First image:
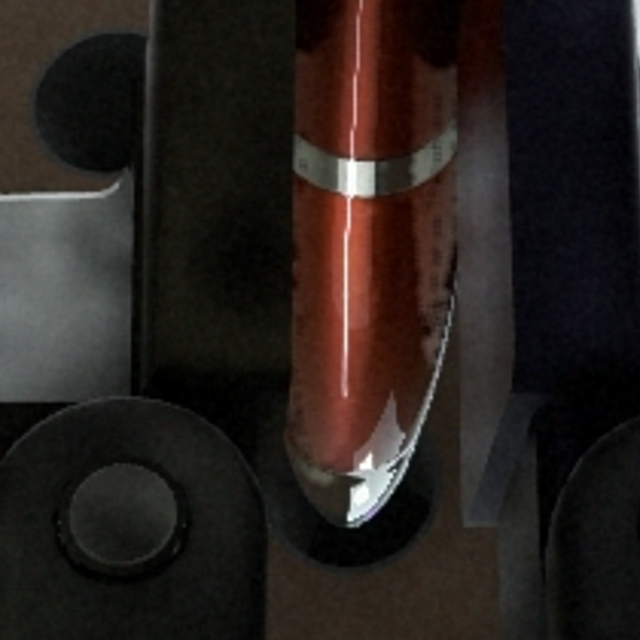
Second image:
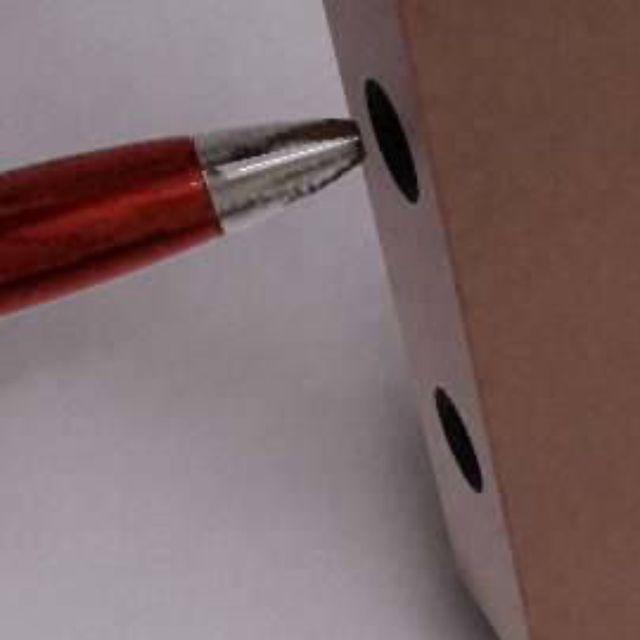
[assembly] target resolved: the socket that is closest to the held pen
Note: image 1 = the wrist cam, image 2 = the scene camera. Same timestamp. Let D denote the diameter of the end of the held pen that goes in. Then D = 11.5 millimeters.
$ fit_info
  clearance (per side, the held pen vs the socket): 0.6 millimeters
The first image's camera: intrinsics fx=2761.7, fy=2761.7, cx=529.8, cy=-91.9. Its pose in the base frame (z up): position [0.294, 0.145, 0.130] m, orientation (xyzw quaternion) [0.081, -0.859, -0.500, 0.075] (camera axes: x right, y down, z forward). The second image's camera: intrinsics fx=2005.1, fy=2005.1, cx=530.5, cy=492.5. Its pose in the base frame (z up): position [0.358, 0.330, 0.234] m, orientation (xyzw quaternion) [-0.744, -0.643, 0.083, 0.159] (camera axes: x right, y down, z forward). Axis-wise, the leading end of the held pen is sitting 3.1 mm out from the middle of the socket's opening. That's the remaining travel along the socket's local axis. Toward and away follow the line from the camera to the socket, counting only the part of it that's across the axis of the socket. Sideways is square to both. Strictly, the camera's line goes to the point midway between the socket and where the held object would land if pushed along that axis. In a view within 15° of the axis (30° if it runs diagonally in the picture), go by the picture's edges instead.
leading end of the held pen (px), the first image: (346, 505)
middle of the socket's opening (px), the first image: (351, 483)
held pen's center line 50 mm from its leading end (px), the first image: (358, 140)
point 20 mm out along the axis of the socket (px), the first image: (316, 395)
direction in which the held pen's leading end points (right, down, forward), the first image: [-0.07, 0.61, 0.79]
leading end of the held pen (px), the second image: (362, 138)
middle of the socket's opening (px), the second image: (391, 141)
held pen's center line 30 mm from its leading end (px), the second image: (56, 231)
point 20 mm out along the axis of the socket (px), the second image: (196, 213)
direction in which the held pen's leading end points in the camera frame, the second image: [0.95, -0.30, 0.04]
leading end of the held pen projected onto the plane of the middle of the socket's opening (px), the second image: (392, 127)
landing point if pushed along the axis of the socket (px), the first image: (351, 517)
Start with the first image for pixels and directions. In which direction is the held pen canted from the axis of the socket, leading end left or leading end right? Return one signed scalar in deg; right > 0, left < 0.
-10
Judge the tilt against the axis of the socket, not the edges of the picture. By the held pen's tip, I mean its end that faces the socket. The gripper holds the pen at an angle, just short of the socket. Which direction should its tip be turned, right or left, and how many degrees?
Right, 10 degrees
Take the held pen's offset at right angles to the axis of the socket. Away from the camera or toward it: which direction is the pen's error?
Toward the camera.
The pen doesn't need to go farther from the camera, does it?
Yes, it does.
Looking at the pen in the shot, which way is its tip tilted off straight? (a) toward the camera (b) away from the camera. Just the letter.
a
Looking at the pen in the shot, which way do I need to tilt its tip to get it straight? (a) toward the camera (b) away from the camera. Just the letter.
b
